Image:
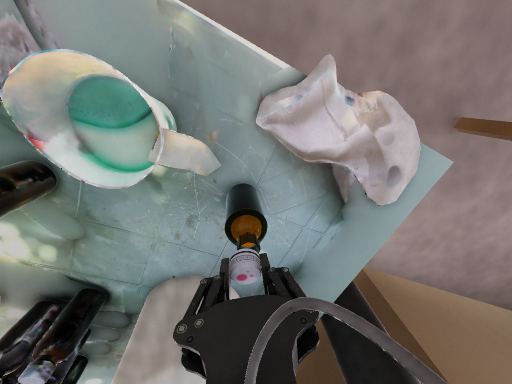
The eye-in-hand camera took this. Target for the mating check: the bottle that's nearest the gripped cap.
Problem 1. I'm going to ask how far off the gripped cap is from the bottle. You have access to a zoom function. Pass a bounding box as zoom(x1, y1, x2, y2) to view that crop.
zoom(180, 220, 280, 320)
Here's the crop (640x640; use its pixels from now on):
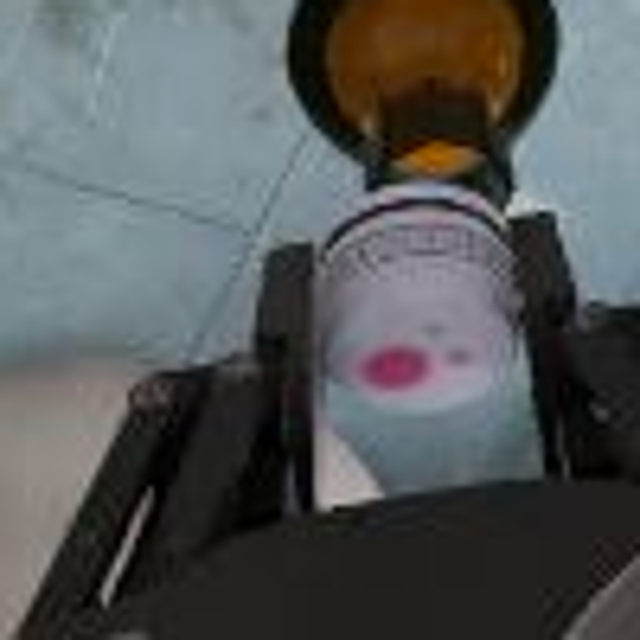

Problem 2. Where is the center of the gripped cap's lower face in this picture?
(414, 248)

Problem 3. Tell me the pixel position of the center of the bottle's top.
(440, 194)

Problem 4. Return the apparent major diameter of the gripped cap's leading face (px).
192

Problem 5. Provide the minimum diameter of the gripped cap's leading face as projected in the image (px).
126

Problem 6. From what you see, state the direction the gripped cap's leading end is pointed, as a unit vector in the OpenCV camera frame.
[-0.11, -0.54, 0.84]

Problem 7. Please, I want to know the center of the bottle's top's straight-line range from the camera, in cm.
20.9 cm

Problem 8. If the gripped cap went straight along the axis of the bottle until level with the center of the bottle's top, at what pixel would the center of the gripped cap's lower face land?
(411, 216)

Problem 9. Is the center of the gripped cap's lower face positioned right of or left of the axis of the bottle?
Left

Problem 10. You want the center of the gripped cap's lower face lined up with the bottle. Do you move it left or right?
Right

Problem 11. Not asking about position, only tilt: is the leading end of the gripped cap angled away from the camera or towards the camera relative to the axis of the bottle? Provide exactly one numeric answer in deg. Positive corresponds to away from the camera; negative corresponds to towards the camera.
-7

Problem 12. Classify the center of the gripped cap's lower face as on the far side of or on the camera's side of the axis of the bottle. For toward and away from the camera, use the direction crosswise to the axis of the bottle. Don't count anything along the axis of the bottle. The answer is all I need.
Far side
